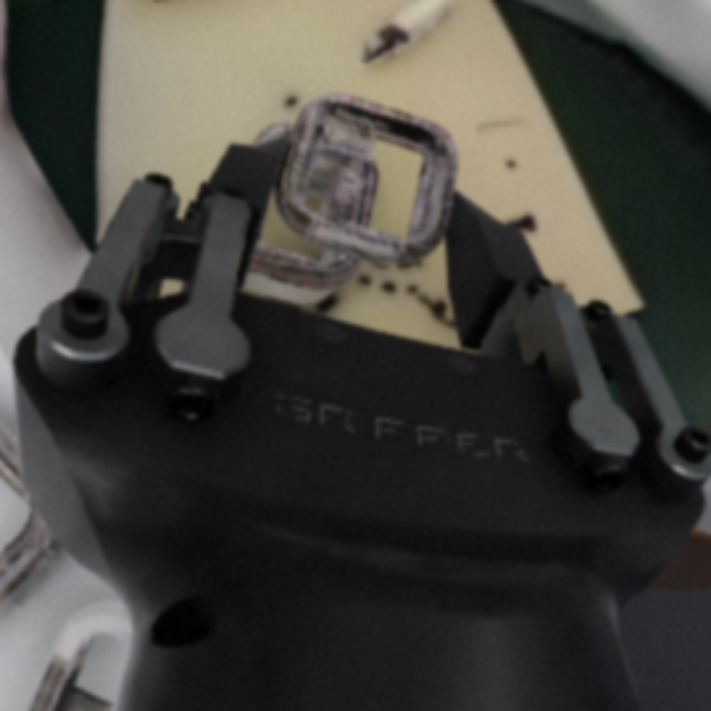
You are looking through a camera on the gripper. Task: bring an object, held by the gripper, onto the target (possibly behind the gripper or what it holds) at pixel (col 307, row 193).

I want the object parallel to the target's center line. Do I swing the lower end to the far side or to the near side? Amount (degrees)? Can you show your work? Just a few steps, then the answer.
Lower end at (365, 183)
10 mm back along its center line: (373, 171)
If it were straight, that would be at (375, 165)
The difference has a component of 5.5 px to the near side
At about 2.88 px/mm, that's 5.5 / 2.88 = 1.9 mm
Its rear end leans asin(1.9 / 10) = 11° that way, so its lower end points to the far side
Answer: near side, 11 degrees

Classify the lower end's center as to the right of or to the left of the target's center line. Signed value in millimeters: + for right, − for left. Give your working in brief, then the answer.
Lower end at (365, 183), target at (307, 193)
Gap along the axis ≈ 9.4 mm
Pushed straight on, it lands at (356, 198)
Its miss has a component of 46.7 px right
Scale that way ≈ 3.31 px/mm
Offset = 46.7 / 3.31 = 14.1 mm
Answer: 14.1

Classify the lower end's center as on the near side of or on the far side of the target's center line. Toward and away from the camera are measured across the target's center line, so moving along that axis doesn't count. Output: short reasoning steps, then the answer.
Lower end at (365, 183), target at (307, 193)
Gap along the axis ≈ 9.4 mm
Pushed straight on, it lands at (356, 198)
Its miss has a component of 16.7 px to the far side
Scale that way ≈ 2.78 px/mm
Offset = 16.7 / 2.78 = 6.0 mm
Answer: far side

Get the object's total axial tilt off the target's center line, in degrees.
11 degrees
